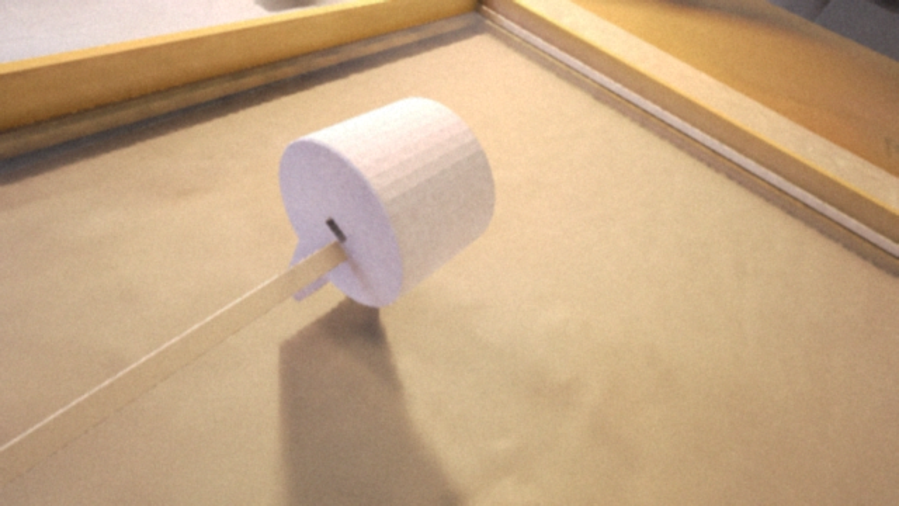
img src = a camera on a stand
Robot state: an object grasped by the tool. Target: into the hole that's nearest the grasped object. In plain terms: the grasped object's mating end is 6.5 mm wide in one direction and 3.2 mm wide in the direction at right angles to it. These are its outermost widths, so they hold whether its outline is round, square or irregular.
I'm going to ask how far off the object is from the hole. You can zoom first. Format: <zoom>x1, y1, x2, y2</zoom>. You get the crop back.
<zoom>230, 210, 390, 370</zoom>
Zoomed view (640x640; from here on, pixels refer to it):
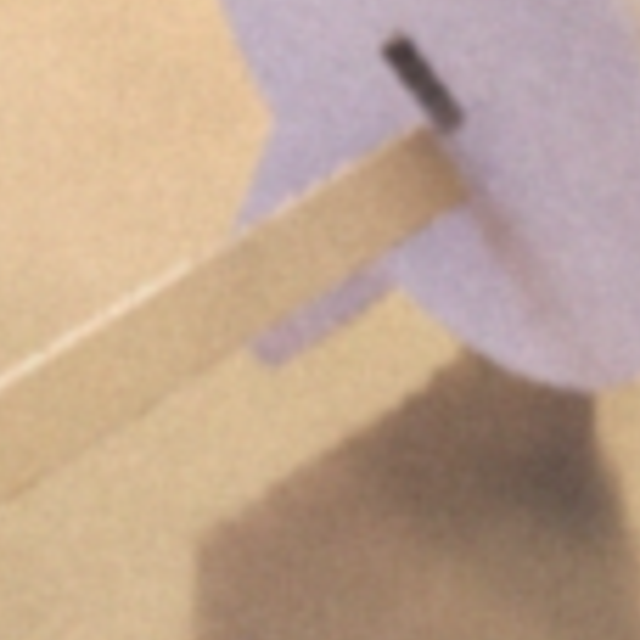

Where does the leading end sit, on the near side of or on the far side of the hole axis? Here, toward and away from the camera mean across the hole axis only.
far side

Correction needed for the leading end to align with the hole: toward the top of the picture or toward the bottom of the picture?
up

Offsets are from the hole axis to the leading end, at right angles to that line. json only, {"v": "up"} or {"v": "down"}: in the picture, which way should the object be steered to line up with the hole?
{"v": "up"}

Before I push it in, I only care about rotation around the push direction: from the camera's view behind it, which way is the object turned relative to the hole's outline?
Clockwise

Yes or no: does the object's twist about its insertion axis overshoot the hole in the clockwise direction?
Yes

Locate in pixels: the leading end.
(441, 161)

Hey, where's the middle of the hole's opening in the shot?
(423, 83)

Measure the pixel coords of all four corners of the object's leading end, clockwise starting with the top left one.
(407, 127), (422, 118), (475, 195), (458, 202)

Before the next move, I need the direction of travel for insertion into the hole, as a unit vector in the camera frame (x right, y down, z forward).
[0.63, -0.48, 0.61]

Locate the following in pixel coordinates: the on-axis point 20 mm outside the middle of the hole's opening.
(143, 241)

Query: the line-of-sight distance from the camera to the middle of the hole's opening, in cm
11.4 cm

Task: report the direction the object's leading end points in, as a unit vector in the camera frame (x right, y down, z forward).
[0.66, -0.53, 0.53]

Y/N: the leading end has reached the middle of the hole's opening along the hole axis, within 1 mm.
yes

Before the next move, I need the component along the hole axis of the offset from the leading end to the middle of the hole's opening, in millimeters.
0.5 mm

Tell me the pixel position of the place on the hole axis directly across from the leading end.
(417, 87)

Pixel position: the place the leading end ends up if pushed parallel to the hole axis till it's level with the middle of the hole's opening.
(446, 157)
